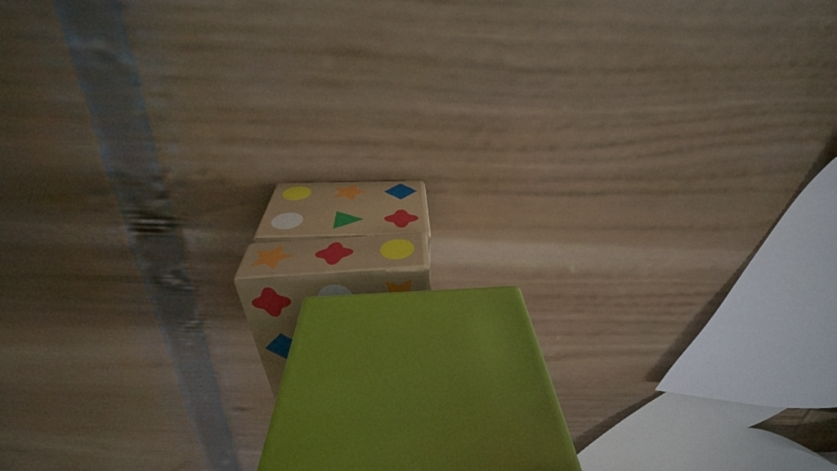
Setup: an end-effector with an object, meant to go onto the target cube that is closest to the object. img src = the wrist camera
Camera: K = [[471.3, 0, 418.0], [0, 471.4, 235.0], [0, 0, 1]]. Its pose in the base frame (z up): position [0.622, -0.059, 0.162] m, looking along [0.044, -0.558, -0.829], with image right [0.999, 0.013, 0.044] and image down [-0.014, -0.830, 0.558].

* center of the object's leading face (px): (416, 364)
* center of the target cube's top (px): (344, 342)
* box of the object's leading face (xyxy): [302, 282, 520, 430]
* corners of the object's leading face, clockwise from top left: (302, 294), (520, 282), (507, 420), (332, 430)
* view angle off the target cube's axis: 47°
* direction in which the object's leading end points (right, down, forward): [-0.03, -0.53, 0.85]
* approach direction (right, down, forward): [-0.04, -0.56, 0.83]
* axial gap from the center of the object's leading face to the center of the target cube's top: 9.3 mm
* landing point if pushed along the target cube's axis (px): (415, 341)
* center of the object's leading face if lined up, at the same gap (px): (341, 366)
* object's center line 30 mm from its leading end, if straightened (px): (421, 462)
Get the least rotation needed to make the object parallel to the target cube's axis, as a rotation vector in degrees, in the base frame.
[2, 1, 0]
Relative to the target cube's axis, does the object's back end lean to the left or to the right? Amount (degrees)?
left, 1°
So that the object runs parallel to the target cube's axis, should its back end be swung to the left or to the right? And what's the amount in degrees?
right, 1°
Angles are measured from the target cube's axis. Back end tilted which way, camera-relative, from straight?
Toward the camera.
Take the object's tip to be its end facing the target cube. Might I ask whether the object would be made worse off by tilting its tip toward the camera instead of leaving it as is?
No
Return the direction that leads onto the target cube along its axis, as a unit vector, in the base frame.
[0.00, 0.00, -1.00]
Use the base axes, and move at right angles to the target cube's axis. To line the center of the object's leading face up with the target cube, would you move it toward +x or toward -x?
-x
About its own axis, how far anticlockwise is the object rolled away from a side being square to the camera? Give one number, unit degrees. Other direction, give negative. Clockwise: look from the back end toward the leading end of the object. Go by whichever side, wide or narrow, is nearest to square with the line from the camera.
1
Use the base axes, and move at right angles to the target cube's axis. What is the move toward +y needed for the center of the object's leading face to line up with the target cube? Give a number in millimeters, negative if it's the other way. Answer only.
-0.1
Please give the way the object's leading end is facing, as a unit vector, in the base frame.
[0.01, -0.03, -1.00]
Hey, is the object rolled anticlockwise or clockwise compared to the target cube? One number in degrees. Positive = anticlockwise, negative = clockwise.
0
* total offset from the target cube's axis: 21.7 mm
